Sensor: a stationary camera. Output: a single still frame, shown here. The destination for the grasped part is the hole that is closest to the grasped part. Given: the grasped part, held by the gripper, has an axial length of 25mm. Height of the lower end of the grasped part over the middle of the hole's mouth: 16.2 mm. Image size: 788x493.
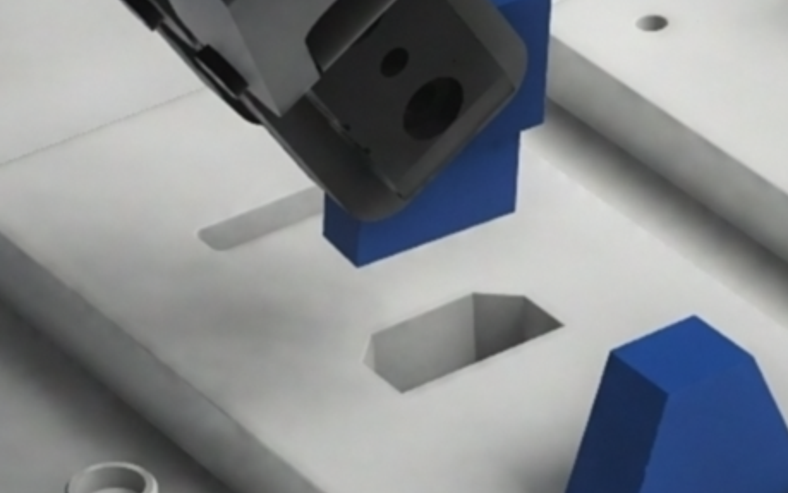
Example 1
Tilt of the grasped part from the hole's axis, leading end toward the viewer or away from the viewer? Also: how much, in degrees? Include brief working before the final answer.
If it were straight, the grasped part would be seen about 58° from end-on
It's seen about 54° from end-on
Its top leans 58 - 54 = 4° toward the viewer, so its leading end points away from the viewer
Answer: 4° away
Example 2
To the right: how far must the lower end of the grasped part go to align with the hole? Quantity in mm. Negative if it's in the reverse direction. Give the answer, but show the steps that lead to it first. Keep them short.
Leading end at [410, 214], hole at [452, 335]
Gap along the axis ≈ 16.2 mm
Pushed straight in, it lands at [417, 359]
Its miss has a component of 36.9 px to the left
Scale that way ≈ 10.54 px/mm
Offset = 36.9 / 10.54 = 3.5 mm
Answer: 3.5
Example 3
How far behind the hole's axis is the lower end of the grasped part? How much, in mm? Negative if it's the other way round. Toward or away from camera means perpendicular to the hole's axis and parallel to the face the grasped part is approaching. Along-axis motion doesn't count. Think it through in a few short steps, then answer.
Leading end at [410, 214], hole at [452, 335]
Gap along the axis ≈ 16.2 mm
Pushed straight in, it lands at [417, 359]
Its miss has a component of 23.0 px toward the viewer
Scale that way ≈ 5.76 px/mm
Offset = 23.0 / 5.76 = 4.0 mm
Answer: -4.0
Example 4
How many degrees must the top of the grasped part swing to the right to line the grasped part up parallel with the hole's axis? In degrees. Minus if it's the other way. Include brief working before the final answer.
Leading end at [410, 214]
10 mm back along its center line: [414, 126]
If it were straight, that would be at [405, 122]
The difference has a component of 8.6 px to the right
At about 10.83 px/mm, that's 8.6 / 10.83 = 0.8 mm
Its top leans asin(0.8 / 10) = 5° that way, so its leading end points to the left
Answer: -5
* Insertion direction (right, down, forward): [0.03, 0.86, 0.50]
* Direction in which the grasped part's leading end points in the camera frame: [-0.06, 0.83, 0.56]
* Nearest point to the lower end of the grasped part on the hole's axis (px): [446, 190]
